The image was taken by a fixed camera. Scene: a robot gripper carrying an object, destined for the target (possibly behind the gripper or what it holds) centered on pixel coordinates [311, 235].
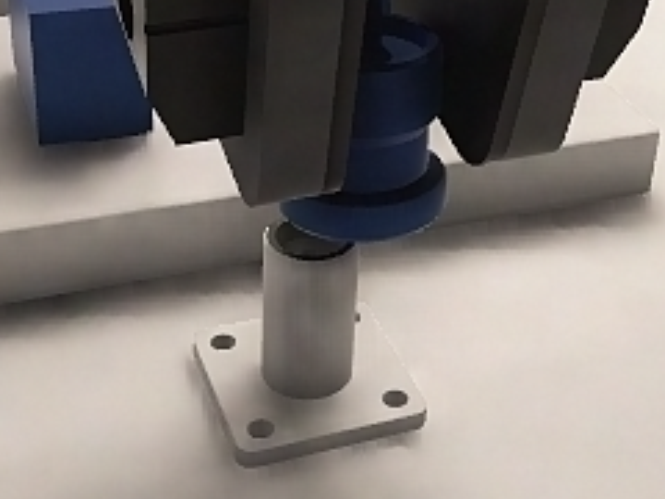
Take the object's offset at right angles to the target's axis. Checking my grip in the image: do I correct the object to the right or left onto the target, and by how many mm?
Left, 4 mm
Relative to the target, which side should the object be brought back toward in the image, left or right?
Left
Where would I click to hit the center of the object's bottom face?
[362, 202]
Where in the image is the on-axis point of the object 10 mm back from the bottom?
[362, 96]
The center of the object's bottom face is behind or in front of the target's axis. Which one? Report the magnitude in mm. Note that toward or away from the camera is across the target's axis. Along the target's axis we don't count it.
Behind, 1 mm
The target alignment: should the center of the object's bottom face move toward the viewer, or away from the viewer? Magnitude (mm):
Toward, 1 mm
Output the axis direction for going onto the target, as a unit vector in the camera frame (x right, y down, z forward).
[-0.08, 0.88, 0.47]
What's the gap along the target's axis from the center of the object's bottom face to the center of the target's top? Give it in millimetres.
3 mm
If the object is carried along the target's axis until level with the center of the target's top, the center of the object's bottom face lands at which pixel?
[360, 228]
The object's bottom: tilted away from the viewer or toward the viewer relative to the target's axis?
Toward
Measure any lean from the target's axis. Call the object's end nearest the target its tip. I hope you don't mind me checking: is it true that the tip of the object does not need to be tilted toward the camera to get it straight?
Yes
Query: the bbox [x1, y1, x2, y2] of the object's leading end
[277, 165, 446, 245]
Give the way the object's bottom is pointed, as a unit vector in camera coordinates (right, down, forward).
[-0.02, 0.91, 0.41]
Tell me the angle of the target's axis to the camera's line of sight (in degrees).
56.4 degrees
